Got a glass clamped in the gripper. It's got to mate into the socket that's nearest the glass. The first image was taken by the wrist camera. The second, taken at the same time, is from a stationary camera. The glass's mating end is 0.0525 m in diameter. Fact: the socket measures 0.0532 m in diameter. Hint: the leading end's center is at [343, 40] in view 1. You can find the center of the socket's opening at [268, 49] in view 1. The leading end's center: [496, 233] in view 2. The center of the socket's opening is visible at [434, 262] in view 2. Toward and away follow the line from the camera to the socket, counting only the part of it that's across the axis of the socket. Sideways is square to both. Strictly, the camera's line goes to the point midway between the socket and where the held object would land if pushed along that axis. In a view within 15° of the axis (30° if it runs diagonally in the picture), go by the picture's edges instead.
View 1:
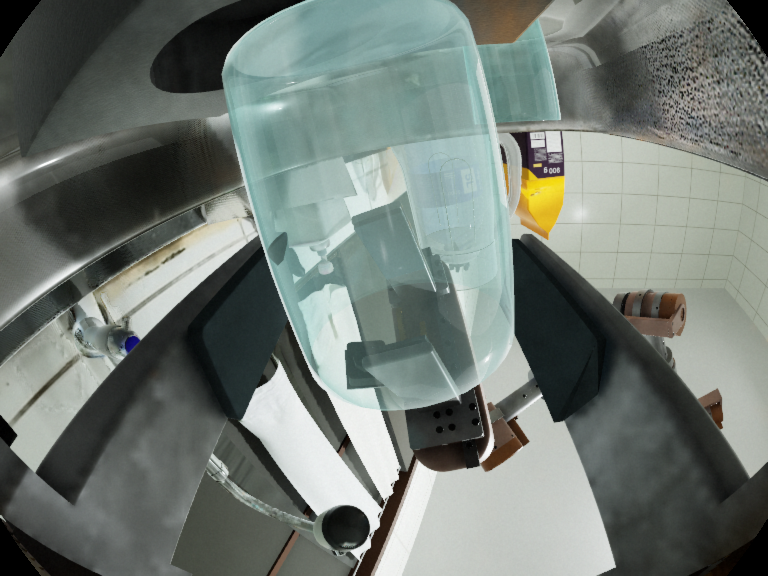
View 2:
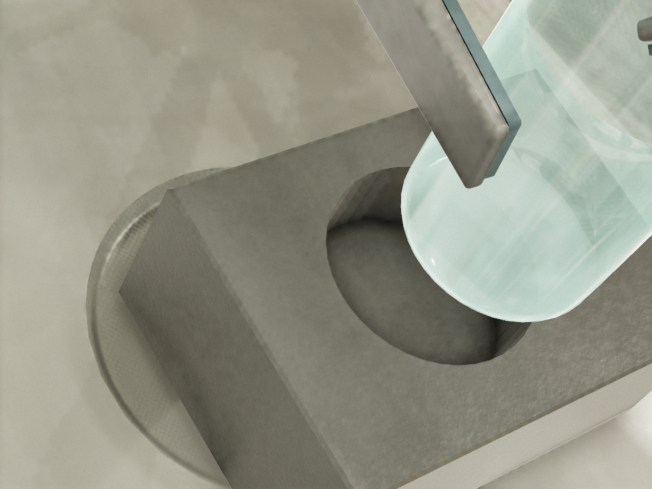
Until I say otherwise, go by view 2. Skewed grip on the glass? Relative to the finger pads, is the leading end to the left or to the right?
left
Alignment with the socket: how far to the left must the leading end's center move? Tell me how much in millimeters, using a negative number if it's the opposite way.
7.1
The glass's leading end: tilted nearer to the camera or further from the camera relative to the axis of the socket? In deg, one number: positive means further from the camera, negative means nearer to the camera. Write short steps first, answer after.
If it were straight, the glass would be seen about 42° from end-on
It's seen about 43° from end-on
Its rear end leans 43 - 42 = 1° further from the camera, so its leading end points nearer to the camera
Answer: -1
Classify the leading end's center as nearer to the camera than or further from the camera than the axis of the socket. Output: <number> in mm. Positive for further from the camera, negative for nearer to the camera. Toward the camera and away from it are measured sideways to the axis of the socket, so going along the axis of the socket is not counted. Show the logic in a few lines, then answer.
View 2: leading end at [496, 233], socket at [434, 262]
View 1: leading end at [343, 40], socket at [268, 49]
Let g be the gap along the axis, d the offset away from view 2's camera, and s the offset to the right in view 2
s ≈ 7.1 mm
In view 2 it looks 14.4 mm out along the axis: 0.64 g + 0.77 d - 0.01 s = 14.4
In view 1 it looks 1.5 mm out along the axis: 0.93 g - 0.27 d + 0.23 s = 1.5
Solving: g = 4.3 mm, d = 15.2 mm
Answer: 15.2
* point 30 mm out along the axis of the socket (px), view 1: [297, 169]
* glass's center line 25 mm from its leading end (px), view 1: [368, 148]
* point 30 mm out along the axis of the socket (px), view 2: [488, 192]
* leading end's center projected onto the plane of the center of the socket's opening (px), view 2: [488, 242]
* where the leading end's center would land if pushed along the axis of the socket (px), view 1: [339, 23]
